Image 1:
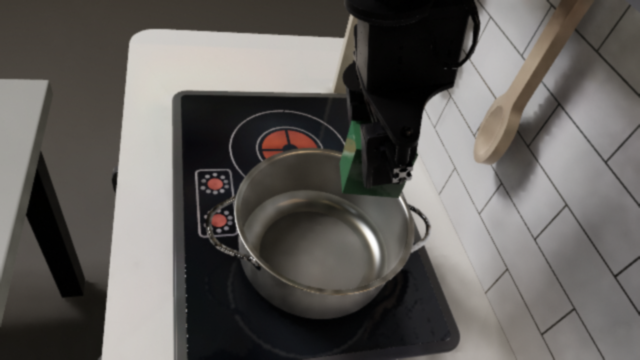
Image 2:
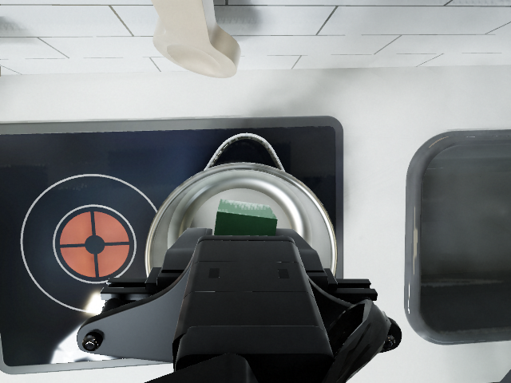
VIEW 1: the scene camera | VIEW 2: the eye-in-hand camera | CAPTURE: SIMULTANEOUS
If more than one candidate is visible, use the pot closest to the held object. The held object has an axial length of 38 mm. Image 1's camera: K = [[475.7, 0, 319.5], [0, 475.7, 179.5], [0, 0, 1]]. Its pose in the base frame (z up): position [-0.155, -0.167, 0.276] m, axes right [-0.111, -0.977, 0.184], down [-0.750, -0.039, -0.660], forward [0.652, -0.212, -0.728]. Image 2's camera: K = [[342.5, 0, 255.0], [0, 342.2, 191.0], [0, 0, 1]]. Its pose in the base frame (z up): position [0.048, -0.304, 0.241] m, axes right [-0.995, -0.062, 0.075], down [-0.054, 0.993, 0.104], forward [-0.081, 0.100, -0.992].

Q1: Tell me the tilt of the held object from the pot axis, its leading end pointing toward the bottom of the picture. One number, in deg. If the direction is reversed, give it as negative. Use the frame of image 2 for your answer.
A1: -1

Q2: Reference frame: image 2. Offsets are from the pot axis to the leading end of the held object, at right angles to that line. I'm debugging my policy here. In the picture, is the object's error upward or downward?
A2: Upward

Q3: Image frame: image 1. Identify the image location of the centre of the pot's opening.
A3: [326, 212]

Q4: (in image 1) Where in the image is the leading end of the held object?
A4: [368, 180]

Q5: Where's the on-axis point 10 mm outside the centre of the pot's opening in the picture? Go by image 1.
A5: [329, 202]

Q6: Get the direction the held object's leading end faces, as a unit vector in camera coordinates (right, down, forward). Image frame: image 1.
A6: [-0.17, 0.67, 0.72]

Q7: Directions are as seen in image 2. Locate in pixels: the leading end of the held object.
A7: [240, 235]

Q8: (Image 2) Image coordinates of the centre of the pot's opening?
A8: [243, 259]

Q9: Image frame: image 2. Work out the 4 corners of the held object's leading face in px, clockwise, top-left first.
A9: [220, 198], [269, 205], [259, 269], [212, 264]

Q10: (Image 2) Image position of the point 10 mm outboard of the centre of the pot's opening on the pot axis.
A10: [243, 264]

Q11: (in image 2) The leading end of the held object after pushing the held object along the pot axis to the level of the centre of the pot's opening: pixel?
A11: [238, 224]

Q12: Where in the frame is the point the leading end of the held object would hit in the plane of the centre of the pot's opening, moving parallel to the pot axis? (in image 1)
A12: [357, 208]

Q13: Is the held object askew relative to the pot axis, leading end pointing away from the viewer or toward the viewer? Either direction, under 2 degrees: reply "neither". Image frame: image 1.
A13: neither

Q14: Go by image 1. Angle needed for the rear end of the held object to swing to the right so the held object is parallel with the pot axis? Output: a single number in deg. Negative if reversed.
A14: +1
